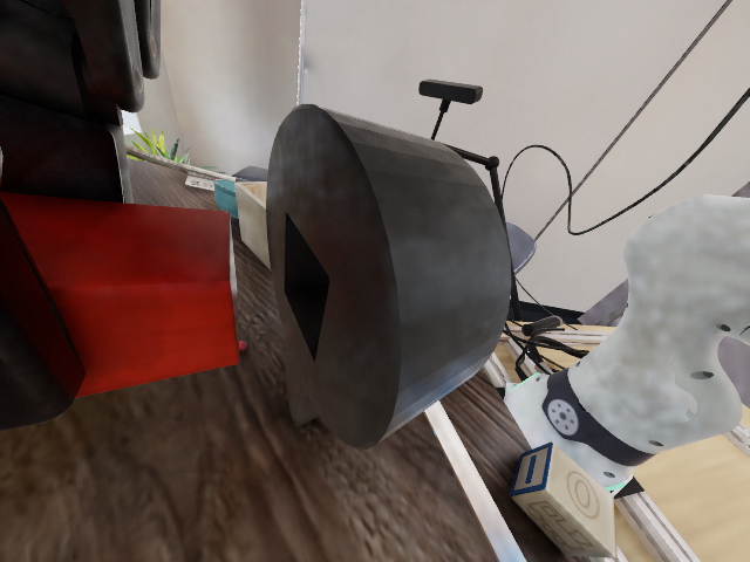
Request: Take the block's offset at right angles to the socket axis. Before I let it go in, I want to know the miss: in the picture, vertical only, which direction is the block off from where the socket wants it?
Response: Up
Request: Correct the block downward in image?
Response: Yes
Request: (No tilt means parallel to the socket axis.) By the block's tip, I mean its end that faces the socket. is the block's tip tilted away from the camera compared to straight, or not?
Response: no
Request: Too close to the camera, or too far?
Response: Too close.
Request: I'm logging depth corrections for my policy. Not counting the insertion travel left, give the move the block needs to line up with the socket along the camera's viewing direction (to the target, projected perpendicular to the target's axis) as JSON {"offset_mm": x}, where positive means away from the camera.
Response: {"offset_mm": 2.5}
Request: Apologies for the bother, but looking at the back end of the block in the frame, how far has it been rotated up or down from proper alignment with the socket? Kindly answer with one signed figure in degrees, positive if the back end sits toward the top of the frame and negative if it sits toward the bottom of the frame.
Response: +6.1°
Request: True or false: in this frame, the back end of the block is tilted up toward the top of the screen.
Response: True
